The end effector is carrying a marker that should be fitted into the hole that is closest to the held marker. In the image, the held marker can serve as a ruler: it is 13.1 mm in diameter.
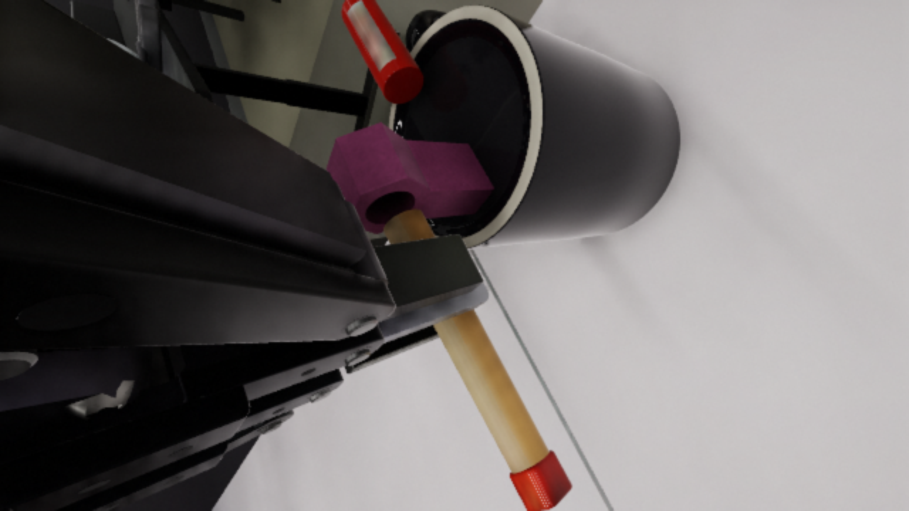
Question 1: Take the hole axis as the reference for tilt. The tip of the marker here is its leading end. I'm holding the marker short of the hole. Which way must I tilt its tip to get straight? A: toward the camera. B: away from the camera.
B
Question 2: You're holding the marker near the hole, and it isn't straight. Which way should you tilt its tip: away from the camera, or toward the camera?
away
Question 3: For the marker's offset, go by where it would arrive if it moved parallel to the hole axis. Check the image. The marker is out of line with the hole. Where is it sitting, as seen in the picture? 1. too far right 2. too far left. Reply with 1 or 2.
1
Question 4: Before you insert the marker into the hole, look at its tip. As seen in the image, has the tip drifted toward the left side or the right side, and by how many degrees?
The left side, 3 degrees
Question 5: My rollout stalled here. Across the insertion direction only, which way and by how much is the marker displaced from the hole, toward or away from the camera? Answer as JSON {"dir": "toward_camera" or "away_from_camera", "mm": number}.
{"dir": "away_from_camera", "mm": 9}
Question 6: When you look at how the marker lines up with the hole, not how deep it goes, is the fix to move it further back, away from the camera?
No
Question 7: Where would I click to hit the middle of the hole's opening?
[390, 208]
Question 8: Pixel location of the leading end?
[403, 222]
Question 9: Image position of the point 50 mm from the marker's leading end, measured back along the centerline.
[483, 373]
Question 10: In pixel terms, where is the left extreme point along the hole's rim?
[366, 218]
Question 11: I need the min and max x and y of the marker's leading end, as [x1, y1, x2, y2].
[383, 209, 422, 234]
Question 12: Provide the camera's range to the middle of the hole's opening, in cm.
11.8 cm
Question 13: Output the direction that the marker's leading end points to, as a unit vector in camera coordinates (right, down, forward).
[-0.47, -0.83, 0.29]
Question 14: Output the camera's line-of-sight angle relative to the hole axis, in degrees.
59°
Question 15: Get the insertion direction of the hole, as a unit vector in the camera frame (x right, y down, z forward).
[-0.41, -0.83, 0.37]
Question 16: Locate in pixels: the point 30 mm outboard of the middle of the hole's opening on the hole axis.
[432, 300]
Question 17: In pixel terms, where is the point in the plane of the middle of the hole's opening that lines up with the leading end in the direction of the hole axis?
[402, 219]
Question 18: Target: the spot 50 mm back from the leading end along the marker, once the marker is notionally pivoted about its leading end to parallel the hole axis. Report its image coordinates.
[474, 377]
